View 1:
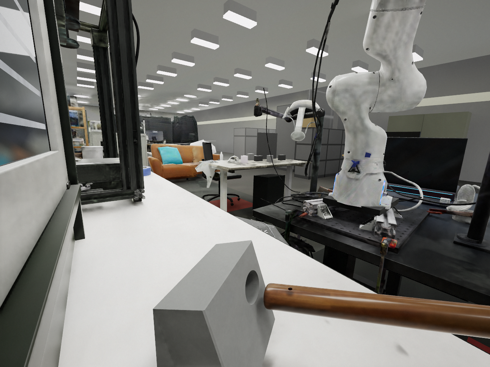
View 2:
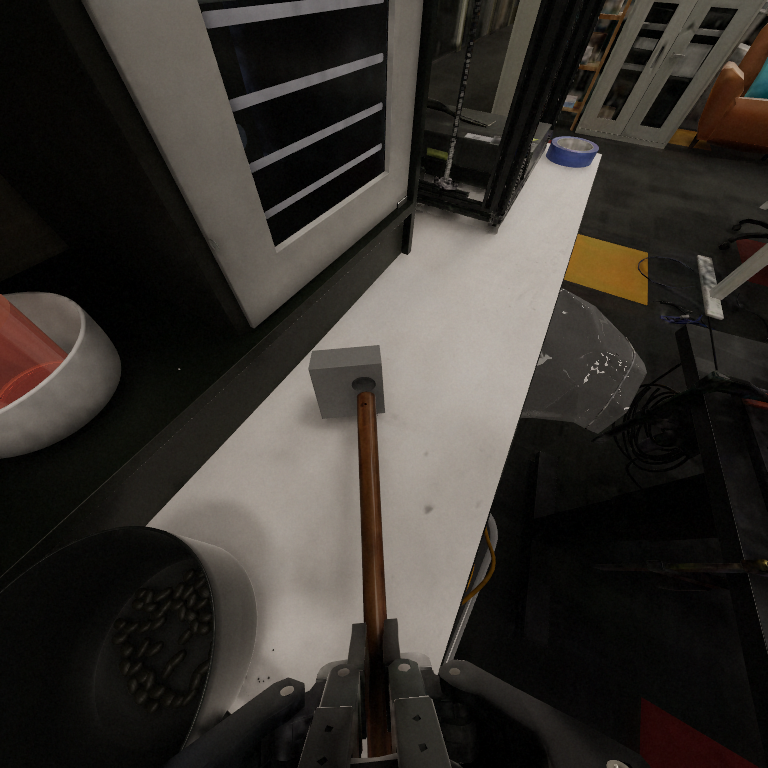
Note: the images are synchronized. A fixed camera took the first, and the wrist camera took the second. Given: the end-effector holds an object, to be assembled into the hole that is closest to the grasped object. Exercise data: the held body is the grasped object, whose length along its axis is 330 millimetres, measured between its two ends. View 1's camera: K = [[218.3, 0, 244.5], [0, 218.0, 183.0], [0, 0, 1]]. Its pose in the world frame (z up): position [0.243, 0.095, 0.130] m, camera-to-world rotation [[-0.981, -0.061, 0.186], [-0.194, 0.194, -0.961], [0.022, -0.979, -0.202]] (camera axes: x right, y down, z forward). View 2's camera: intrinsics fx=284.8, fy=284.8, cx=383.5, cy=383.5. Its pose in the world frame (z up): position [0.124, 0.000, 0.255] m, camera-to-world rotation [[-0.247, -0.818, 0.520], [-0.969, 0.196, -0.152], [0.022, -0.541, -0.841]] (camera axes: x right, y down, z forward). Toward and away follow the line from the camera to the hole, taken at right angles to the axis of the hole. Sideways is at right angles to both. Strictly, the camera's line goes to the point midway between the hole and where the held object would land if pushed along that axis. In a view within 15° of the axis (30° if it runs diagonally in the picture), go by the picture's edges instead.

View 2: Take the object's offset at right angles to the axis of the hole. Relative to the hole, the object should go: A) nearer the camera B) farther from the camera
A
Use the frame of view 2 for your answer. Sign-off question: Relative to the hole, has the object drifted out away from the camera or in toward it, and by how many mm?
Out away from the camera, 6.8 mm
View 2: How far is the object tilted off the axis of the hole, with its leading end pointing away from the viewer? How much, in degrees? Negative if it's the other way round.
-7.2
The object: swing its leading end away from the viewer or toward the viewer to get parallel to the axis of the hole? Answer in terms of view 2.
Away
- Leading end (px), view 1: [265, 295]
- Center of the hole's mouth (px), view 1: [252, 286]
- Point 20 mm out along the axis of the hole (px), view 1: [284, 286]
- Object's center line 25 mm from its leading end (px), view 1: [308, 300]
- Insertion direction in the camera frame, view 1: [-0.90, 0.20, 0.40]
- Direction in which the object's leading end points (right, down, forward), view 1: [-0.92, 0.08, 0.38]
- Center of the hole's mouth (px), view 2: [363, 384]
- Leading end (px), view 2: [365, 394]
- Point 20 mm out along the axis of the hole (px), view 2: [364, 400]
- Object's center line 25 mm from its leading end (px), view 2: [366, 417]
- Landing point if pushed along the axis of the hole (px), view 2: [365, 390]
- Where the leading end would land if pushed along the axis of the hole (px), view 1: [256, 295]
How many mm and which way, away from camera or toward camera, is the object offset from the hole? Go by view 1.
5.1 mm away from the camera.
